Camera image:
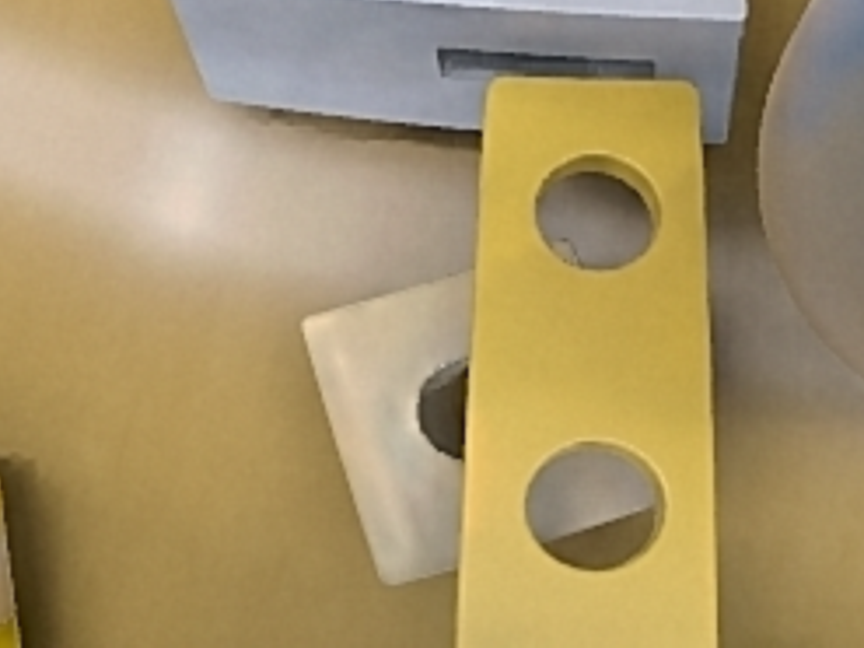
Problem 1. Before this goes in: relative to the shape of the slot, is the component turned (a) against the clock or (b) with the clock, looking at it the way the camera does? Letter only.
b
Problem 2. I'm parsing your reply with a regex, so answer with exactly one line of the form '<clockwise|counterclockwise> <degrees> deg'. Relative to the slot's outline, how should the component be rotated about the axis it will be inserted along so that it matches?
counterclockwise 7 deg
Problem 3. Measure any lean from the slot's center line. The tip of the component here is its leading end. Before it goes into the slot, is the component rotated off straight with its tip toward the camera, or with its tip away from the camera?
It's rotated with its tip toward the camera.
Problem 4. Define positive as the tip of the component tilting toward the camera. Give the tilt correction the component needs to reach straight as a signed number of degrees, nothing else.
-8
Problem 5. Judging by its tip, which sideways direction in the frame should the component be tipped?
Right
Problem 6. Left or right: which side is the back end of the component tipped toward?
Right
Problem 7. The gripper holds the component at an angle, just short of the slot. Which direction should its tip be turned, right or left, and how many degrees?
Right, 4 degrees
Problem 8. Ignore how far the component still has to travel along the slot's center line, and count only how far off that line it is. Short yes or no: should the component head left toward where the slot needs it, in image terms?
Yes
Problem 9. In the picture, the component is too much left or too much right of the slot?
Too much right
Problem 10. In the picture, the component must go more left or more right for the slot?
More left
